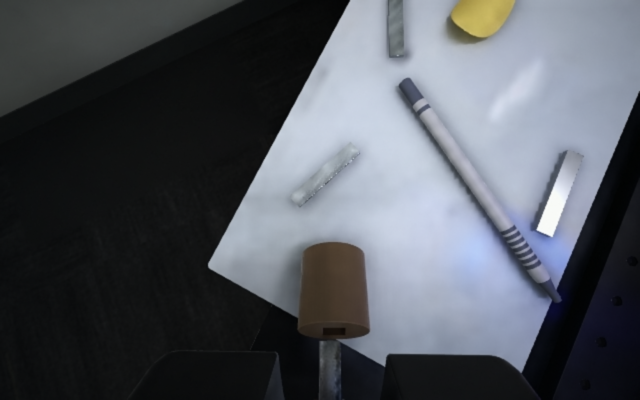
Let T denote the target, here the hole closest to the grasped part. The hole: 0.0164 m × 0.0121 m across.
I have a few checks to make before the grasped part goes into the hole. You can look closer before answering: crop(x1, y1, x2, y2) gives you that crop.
crop(260, 270, 390, 400)
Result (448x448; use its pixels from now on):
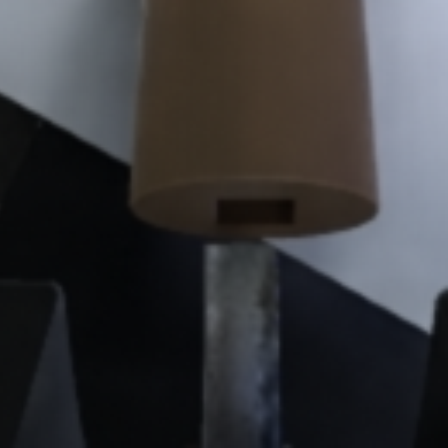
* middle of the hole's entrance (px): [254, 212]
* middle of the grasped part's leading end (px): [239, 243]
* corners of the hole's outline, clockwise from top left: [211, 198], [295, 198], [294, 224], [216, 224]
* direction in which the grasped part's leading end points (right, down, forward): [0.01, -0.90, 0.43]
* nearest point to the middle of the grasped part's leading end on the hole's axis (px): [254, 243]
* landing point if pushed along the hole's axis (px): [239, 211]
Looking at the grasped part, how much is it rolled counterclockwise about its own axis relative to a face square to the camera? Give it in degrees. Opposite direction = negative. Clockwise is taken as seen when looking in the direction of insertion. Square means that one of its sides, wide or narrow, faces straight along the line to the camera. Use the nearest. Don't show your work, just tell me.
-3
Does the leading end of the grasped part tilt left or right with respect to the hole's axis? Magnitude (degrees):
0°
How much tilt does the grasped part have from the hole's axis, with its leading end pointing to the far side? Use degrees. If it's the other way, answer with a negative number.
-11
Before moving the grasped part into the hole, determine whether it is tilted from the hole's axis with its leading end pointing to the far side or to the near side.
near side
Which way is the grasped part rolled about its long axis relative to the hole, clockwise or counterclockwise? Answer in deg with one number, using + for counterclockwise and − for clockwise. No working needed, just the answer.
-4
